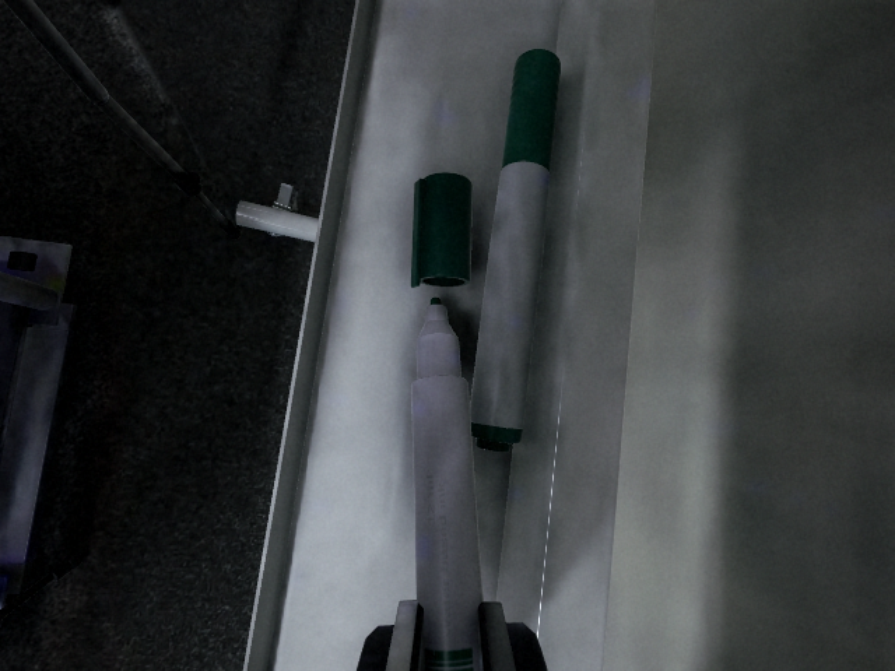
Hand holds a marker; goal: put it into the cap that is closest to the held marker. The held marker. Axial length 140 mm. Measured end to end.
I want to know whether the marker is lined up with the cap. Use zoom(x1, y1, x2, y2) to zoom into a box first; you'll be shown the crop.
zoom(380, 250, 520, 390)
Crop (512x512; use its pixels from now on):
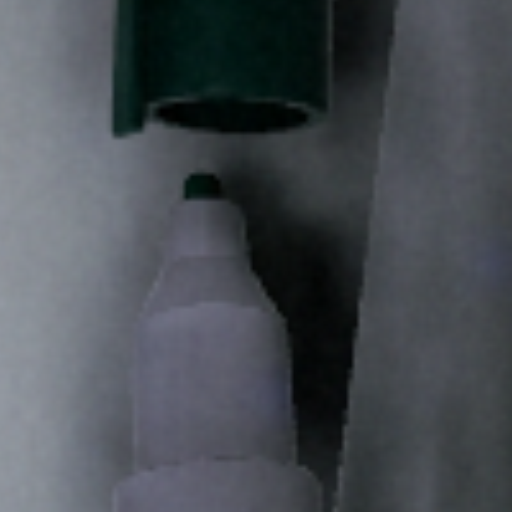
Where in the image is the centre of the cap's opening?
(232, 115)
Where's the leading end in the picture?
(201, 174)
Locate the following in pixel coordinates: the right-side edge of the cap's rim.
(310, 118)
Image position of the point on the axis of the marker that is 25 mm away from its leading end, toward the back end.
(213, 432)
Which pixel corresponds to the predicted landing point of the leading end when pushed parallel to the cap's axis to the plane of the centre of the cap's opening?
(203, 124)
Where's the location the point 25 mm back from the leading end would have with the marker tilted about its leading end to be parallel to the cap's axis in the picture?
(192, 448)
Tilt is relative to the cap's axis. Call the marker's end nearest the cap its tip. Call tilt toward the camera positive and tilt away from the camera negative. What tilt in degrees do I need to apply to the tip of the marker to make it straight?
+19°
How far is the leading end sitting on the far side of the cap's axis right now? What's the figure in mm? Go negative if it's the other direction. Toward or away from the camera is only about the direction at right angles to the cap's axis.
+4.4
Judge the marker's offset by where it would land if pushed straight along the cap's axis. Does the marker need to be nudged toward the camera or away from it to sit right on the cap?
Toward it
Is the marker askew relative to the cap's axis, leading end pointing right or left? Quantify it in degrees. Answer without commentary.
left, 4°
